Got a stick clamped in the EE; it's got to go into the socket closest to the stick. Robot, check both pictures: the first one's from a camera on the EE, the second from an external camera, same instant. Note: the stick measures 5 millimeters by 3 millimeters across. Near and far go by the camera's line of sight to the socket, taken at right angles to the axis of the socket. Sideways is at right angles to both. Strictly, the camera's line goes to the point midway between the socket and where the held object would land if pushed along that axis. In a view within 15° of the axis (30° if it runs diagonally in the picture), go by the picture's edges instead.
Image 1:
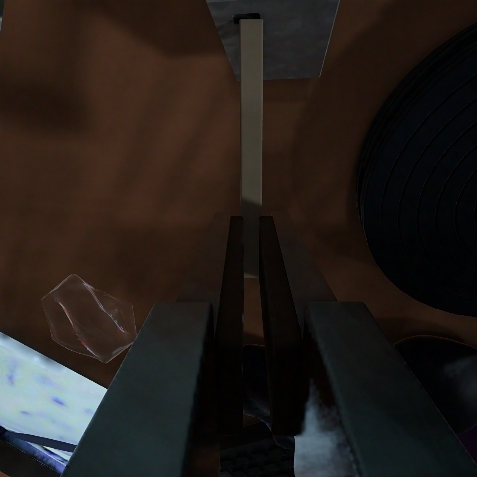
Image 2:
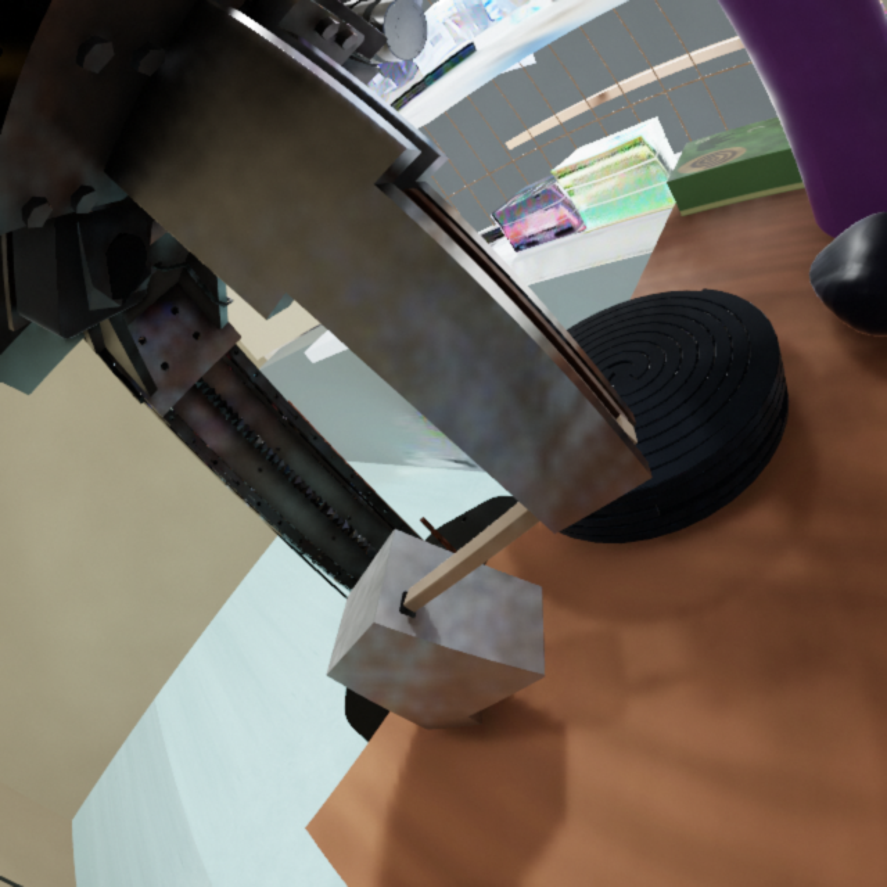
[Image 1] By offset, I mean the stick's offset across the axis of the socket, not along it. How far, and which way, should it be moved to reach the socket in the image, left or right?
0.9 mm left
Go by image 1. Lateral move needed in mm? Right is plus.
-0.9 mm
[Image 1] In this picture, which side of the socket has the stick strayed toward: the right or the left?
It has strayed toward the right.
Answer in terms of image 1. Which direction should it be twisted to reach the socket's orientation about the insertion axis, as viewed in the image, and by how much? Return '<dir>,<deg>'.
counterclockwise,8
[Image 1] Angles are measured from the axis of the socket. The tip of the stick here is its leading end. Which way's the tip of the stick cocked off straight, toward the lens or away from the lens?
Toward
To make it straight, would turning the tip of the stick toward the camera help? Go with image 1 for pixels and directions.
No
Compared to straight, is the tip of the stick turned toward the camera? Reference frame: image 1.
Yes
